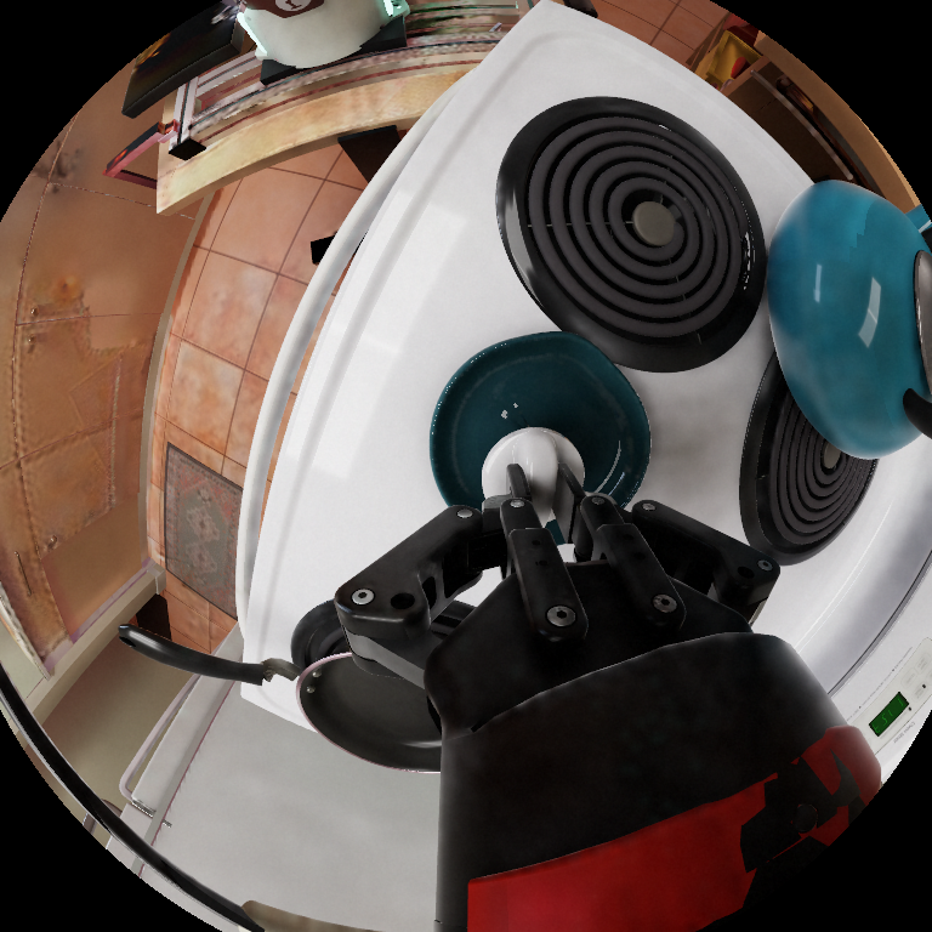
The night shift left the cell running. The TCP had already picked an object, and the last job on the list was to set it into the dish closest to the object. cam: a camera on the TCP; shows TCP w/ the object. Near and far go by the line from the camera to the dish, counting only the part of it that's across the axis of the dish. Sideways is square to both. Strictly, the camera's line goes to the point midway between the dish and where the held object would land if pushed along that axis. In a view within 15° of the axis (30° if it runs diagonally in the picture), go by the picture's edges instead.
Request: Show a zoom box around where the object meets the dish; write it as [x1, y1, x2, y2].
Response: [290, 230, 700, 640]
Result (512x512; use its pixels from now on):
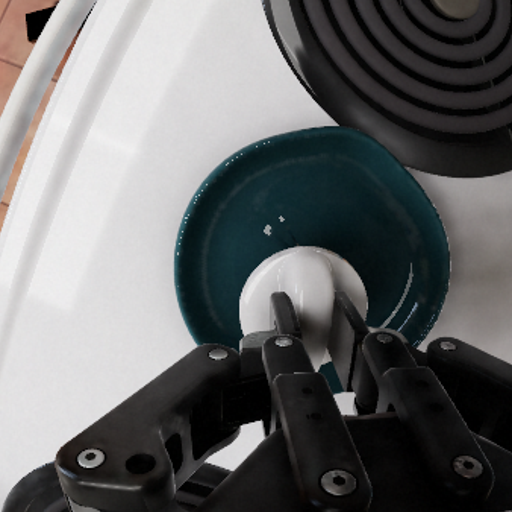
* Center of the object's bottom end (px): [302, 307]
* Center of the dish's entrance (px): [320, 276]
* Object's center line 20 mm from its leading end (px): [312, 331]
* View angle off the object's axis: 27°
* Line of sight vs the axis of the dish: 21°
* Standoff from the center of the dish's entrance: 21.2 mm
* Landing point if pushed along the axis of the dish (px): [295, 289]
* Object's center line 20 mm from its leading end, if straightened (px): [311, 328]

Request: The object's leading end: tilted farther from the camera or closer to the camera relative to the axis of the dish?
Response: Closer
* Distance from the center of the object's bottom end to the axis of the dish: 12.5 mm
